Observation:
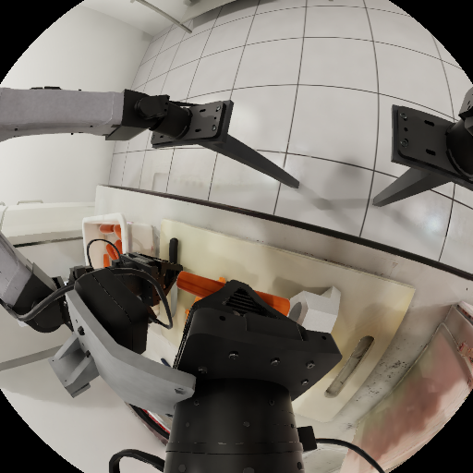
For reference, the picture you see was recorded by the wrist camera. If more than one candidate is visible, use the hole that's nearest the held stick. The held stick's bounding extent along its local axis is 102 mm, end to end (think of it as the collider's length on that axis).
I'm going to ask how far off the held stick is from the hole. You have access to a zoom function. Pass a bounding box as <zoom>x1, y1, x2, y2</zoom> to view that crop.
<zoom>160, 230, 370, 440</zoom>
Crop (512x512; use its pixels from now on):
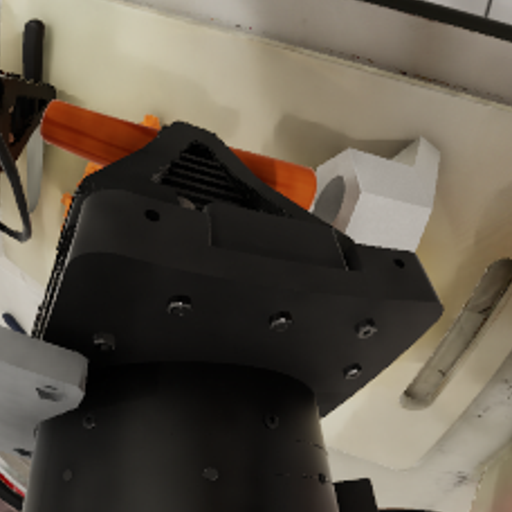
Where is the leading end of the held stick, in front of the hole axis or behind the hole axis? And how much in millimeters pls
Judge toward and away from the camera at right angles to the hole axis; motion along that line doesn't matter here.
12.5 mm in front
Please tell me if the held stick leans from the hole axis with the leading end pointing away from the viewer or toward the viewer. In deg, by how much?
1.4° away
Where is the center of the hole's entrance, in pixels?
[326, 207]
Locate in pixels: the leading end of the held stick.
[304, 201]
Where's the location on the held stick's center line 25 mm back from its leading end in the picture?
[245, 185]
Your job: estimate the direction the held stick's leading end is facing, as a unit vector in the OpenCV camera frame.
[0.94, 0.34, 0.09]
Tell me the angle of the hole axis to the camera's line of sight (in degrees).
63.1
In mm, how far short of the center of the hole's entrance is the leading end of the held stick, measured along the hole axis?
16.0 mm
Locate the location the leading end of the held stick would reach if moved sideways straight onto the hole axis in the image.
[292, 198]
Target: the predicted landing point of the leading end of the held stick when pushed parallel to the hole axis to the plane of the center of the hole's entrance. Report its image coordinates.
[339, 210]
